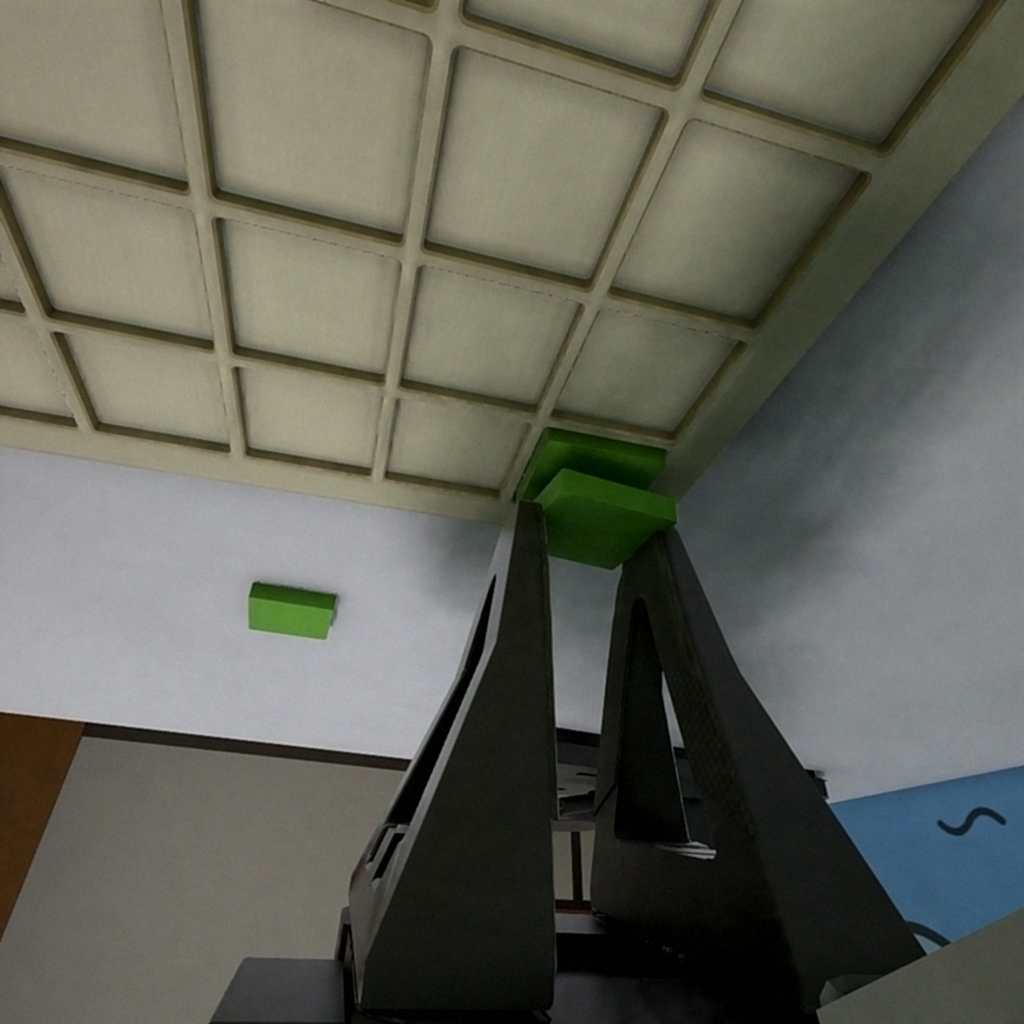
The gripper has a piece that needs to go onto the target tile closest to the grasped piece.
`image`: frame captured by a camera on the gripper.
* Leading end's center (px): [589, 512]
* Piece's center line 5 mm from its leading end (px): [590, 534]
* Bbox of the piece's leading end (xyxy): [511, 466, 676, 549]
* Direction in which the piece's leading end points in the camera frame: [0.05, -0.86, 0.50]
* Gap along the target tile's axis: 6.4 mm
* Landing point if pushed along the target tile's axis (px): [588, 488]

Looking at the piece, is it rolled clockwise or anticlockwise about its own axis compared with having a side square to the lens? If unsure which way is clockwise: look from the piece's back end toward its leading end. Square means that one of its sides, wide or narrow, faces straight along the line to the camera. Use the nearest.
Clockwise

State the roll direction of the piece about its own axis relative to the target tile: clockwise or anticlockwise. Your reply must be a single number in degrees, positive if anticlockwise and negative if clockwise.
-8

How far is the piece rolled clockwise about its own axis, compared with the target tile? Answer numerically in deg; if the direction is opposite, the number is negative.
8

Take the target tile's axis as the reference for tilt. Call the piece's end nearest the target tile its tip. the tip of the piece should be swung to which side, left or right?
left

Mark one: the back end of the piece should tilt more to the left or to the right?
right

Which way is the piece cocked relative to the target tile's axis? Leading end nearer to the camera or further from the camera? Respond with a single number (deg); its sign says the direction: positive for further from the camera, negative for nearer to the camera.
-4
